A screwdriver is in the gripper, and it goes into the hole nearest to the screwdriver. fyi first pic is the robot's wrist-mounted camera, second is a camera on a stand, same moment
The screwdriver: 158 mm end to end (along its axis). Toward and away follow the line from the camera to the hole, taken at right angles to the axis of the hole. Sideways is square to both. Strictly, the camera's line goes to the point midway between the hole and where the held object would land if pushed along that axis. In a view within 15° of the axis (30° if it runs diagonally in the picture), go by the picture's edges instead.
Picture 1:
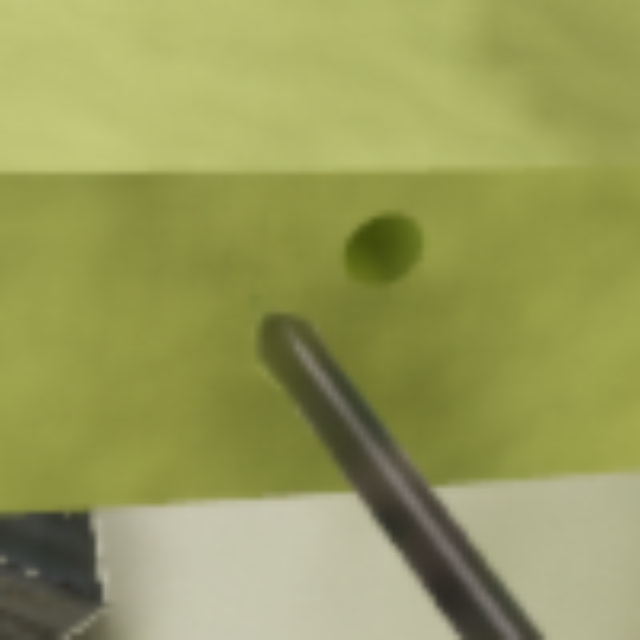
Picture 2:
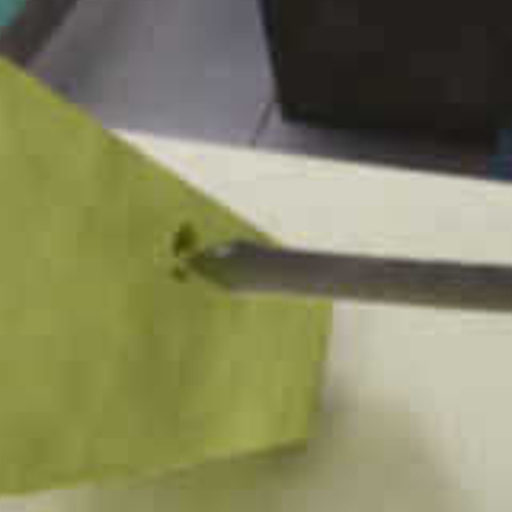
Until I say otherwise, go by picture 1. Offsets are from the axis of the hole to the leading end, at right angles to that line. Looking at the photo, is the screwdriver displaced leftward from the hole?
Yes
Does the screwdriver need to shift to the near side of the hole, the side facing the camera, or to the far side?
far
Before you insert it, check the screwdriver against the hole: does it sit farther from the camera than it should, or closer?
Closer
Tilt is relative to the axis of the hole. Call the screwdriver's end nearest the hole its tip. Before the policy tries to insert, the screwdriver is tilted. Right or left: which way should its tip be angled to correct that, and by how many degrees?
Right, 4 degrees
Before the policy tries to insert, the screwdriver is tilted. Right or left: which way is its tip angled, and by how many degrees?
Left, 4 degrees
